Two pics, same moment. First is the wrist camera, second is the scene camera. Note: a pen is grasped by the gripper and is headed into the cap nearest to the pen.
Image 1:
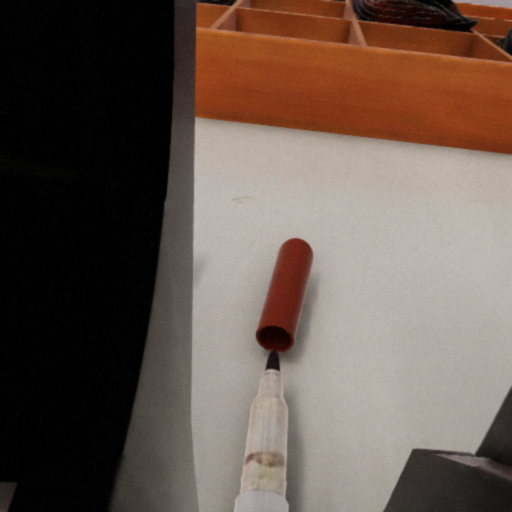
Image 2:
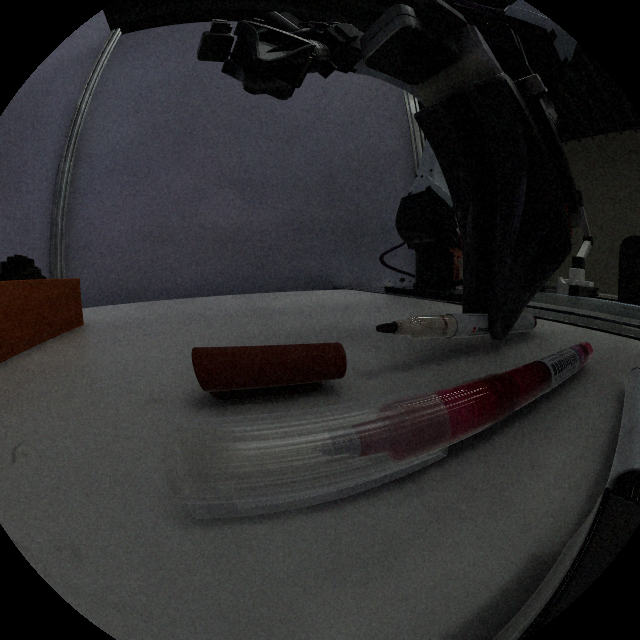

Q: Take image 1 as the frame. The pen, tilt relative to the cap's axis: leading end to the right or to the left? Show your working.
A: Leading end at (274, 350)
30 mm back along its center line: (264, 469)
If it were straight, that would be at (246, 461)
The difference has a component of 19.1 px to the right
At about 5.09 px/mm, that's 19.1 / 5.09 = 3.8 mm
Its tail end leans asin(3.8 / 30) = 7° that way, so its leading end points to the left
Answer: Left

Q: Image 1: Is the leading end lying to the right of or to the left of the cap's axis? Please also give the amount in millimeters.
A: Right, 0.6 mm

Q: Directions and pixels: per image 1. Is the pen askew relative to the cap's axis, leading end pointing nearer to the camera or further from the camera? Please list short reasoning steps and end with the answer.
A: If it were straight, the pen would be seen about 47° from end-on
It's seen about 50° from end-on
Its tail end leans 50 - 47 = 3° further from the camera, so its leading end points nearer to the camera
Answer: Nearer

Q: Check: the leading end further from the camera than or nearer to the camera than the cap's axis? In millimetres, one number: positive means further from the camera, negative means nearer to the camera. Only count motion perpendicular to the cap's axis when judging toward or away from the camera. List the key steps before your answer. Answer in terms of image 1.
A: Image 1: leading end at (274, 350), cap at (274, 339)
Image 2: leading end at (376, 328), cap at (340, 360)
Let g be the gap along the axis, d the offset away from image 1's camera, and s the offset to the right in image 1
s ≈ 0.6 mm
In image 1 it looks 2.8 mm out along the axis: 0.72 g + 0.69 d = 2.8
In image 2 it looks 12.2 mm out along the axis: 0.94 g - 0.09 d - 0.34 s = 12.2
Solving: g = 12.4 mm, d = -8.8 mm
Answer: -8.8
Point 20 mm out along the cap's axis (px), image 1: (259, 397)
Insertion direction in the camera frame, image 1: [0.21, -0.57, 0.79]
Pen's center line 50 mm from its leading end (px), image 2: (466, 325)
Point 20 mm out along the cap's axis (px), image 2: (396, 354)
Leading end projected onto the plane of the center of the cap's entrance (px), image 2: (339, 330)
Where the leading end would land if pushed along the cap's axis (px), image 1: (282, 317)

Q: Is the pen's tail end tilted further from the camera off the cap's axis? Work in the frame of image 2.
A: Yes

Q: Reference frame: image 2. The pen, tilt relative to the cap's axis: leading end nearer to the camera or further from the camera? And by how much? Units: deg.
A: Nearer, 8 degrees
